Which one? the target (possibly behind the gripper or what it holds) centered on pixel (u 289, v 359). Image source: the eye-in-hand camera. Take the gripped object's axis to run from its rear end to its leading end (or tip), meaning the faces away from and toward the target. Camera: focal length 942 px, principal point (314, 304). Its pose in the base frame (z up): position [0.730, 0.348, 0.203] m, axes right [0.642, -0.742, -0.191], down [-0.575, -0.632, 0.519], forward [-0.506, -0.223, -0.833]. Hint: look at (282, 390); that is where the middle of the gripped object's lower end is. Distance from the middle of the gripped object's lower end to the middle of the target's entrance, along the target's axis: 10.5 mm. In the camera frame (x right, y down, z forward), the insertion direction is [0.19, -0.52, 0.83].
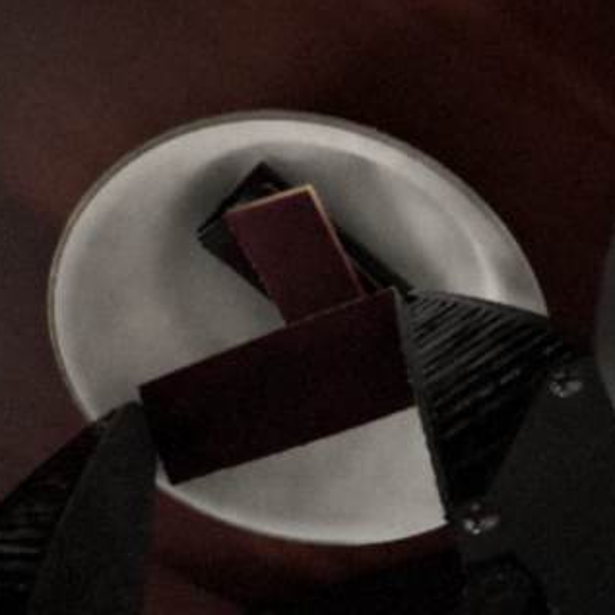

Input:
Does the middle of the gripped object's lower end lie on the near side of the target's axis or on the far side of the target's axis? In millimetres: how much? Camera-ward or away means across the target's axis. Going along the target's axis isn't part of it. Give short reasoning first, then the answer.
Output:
Leading end at (282, 390), target at (289, 359)
Gap along the axis ≈ 10.5 mm
Pushed straight in, it lands at (293, 361)
Its miss has a component of 0.3 px to the far side
Scale that way ≈ 3.71 px/mm
Offset = 0.3 / 3.71 = 0.1 mm
Answer: 0.1 mm to the far side
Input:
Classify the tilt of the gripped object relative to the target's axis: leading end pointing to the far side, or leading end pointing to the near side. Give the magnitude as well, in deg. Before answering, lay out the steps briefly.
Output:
Leading end at (282, 390)
10 mm back along its center line: (271, 397)
If it were straight, that would be at (271, 420)
The difference has a component of 17.0 px to the near side
At about 3.9 px/mm, that's 17.0 / 3.9 = 4.4 mm
Its rear end leans asin(4.4 / 10) = 26° that way, so its leading end points to the far side
Answer: 26° to the far side
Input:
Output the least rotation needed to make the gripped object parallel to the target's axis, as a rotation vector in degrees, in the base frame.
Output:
[19, -20, 0]
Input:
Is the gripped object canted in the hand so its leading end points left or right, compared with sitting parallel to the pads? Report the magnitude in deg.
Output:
Hard to tell from this view: somewhere between 28° left and 13° right. I'd look again from closer, or from another side.
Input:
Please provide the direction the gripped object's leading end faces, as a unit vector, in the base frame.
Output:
[-0.34, -0.32, -0.89]
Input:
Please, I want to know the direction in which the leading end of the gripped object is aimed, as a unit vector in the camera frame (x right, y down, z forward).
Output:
[0.19, -0.06, 0.98]
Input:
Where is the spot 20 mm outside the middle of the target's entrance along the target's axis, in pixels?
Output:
(267, 416)
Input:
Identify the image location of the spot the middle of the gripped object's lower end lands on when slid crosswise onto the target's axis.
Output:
(278, 388)
